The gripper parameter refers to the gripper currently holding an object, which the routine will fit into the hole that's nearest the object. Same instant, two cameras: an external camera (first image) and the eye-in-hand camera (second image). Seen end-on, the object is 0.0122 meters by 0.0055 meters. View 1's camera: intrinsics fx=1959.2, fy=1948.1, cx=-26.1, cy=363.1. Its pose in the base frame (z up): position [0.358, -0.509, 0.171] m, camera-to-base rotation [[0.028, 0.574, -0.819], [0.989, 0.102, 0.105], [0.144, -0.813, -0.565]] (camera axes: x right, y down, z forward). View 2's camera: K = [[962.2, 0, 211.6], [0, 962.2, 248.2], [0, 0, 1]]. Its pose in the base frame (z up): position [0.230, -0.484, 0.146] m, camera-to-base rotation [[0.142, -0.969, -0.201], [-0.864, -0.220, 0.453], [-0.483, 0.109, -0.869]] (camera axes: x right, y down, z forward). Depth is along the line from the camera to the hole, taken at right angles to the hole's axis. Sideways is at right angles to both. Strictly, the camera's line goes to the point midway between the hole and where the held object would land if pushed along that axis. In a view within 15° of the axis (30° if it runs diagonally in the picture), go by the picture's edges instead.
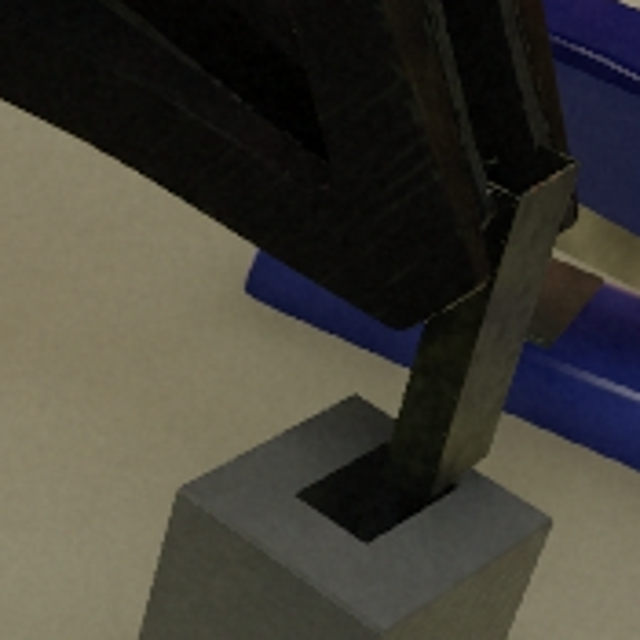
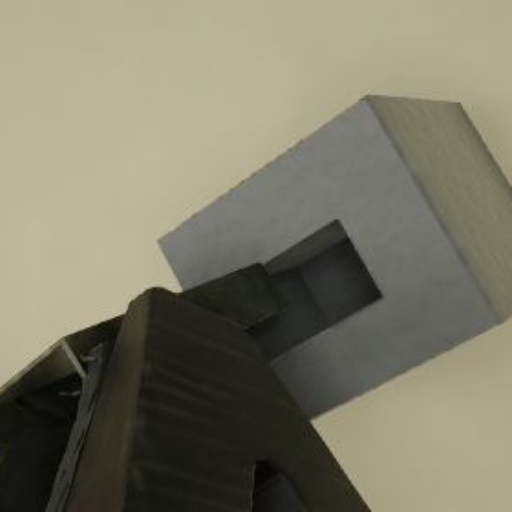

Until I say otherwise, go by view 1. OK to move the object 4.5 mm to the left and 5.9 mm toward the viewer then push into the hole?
No. Swing the object's back end 2° to the right, pivoting on its leading end. Turn it 4° clockwise, as seen from its back end. Then make that move, and guide it straight in.

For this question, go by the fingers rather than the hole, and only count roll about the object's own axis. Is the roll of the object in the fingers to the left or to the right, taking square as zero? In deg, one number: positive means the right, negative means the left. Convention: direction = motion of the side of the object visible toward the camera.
1
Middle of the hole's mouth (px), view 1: (377, 491)
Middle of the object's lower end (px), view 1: (435, 466)
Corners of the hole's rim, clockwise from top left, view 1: (293, 494), (387, 441), (459, 487), (366, 544)
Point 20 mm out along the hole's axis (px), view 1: (432, 326)
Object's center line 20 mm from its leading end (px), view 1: (486, 297)
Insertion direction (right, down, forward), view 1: [-0.14, 0.81, 0.56]
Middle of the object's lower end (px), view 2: (233, 313)
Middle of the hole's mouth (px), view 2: (298, 293)
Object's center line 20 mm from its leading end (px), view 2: (131, 361)
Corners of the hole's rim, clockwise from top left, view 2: (220, 291), (337, 217), (383, 297), (261, 365)
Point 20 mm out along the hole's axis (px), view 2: (203, 329)
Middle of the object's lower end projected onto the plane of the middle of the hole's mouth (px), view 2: (238, 311)
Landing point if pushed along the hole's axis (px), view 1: (431, 474)
